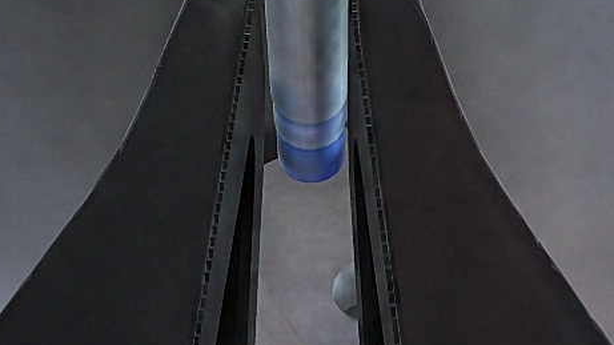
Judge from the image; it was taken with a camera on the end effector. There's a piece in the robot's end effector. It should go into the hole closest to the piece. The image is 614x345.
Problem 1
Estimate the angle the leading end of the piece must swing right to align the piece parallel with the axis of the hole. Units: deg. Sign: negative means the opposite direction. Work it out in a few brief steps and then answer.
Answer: Leading end at [311, 159]
20 mm back along its center line: [307, 44]
If it were straight, that would be at [308, 42]
The difference has a component of 0.2 px left
At about 9.59 px/mm, that's 0.2 / 9.59 = 0.0 mm
Its rear end leans asin(0.0 / 20) = 0° that way
So: 0
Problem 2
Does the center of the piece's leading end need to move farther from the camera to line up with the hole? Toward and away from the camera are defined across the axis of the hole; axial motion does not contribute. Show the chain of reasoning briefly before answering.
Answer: Leading end at [311, 159], hole at [369, 290]
Gap along the axis ≈ 21.8 mm
Pushed straight in, it lands at [314, 263]
Its miss has a component of 27.0 px farther from the camera
Scale that way ≈ 6.76 px/mm
Offset = 27.0 / 6.76 = 4.0 mm
So: No
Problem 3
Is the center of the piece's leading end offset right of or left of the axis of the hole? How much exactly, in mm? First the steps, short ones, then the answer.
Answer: Leading end at [311, 159], hole at [369, 290]
Gap along the axis ≈ 21.8 mm
Pushed straight in, it lands at [314, 263]
Its miss has a component of 55.4 px left
Scale that way ≈ 7.97 px/mm
Offset = 55.4 / 7.97 = 7.0 mm
So: Left, 7.0 mm
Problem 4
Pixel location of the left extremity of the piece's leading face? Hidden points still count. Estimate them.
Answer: [278, 159]
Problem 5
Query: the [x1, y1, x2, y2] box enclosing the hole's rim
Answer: [332, 259, 407, 322]
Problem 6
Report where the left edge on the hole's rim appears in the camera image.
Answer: [332, 290]
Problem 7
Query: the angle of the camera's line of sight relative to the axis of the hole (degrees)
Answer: 32°
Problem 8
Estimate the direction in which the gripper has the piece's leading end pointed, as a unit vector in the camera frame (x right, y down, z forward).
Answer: [-0.03, 0.64, 0.77]
